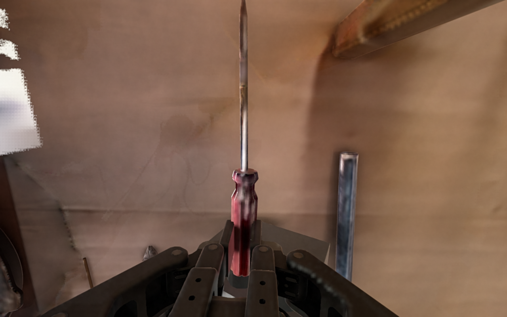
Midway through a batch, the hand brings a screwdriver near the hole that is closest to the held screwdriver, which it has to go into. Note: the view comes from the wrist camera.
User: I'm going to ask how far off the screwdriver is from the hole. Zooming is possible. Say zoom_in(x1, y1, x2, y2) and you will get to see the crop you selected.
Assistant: zoom_in(170, 187, 300, 317)
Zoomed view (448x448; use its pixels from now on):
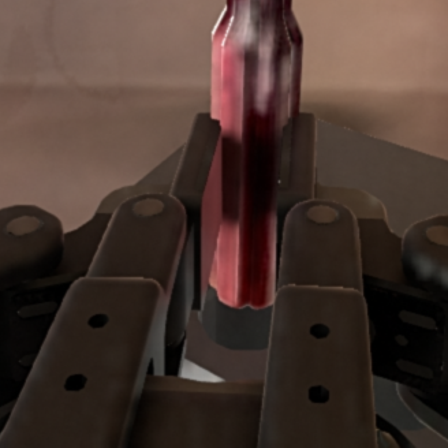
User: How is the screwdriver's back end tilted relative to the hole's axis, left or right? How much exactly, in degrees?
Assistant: 1° right
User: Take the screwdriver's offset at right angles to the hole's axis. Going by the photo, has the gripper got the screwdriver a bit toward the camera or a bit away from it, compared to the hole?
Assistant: A bit away from the camera, 2 mm.
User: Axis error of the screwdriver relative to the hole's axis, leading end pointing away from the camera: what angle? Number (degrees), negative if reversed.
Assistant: -1
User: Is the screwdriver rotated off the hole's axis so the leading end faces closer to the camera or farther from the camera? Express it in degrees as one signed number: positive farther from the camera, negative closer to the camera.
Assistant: -1
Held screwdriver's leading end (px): [249, 286]
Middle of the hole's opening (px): [247, 309]
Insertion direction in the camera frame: [-0.02, 0.97, 0.25]
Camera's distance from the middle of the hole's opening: 19.1 cm
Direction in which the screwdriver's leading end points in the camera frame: [-0.03, 0.97, 0.23]
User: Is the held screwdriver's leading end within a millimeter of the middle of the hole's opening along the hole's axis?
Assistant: No
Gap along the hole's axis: 5 mm
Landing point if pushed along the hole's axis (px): [249, 303]
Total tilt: 2°
